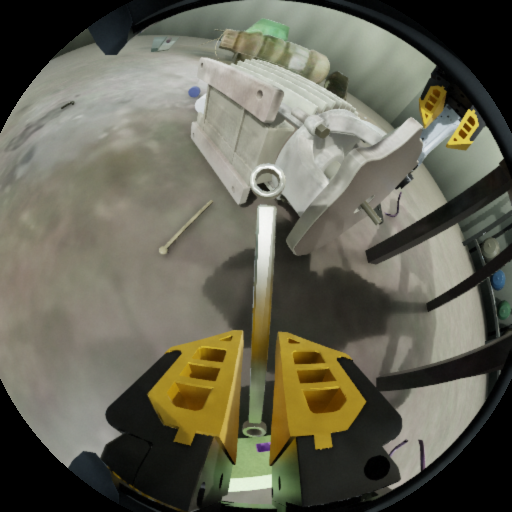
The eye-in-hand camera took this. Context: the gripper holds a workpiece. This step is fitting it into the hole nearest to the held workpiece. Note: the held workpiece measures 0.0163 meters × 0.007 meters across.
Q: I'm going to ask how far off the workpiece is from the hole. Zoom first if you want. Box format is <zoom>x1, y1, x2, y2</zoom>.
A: <zoom>200, 370, 300, 470</zoom>
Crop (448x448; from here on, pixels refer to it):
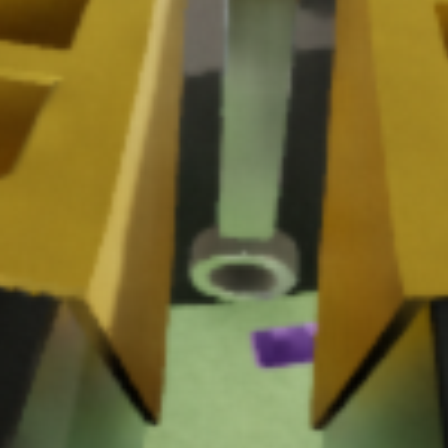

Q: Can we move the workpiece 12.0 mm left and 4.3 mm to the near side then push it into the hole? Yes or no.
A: No. That move goes the wrong way. Twist the workpiece 12° counterclockwise, as seen from its back end. Move the workpiece 12.0 mm right and 4.3 mm to the near side. Then push it straight in.

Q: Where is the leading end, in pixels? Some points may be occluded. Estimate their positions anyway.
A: (242, 287)

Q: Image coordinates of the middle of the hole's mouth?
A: (308, 343)

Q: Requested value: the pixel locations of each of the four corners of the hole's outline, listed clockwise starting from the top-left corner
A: (252, 331), (353, 317), (365, 352), (260, 368)

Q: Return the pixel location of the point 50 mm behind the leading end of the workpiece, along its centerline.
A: (255, 99)

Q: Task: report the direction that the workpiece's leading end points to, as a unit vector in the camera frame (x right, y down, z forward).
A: [-0.04, 0.99, 0.13]

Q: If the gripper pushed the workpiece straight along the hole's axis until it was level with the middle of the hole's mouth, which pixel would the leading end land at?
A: (239, 315)

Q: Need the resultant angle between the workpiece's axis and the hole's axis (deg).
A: 1°
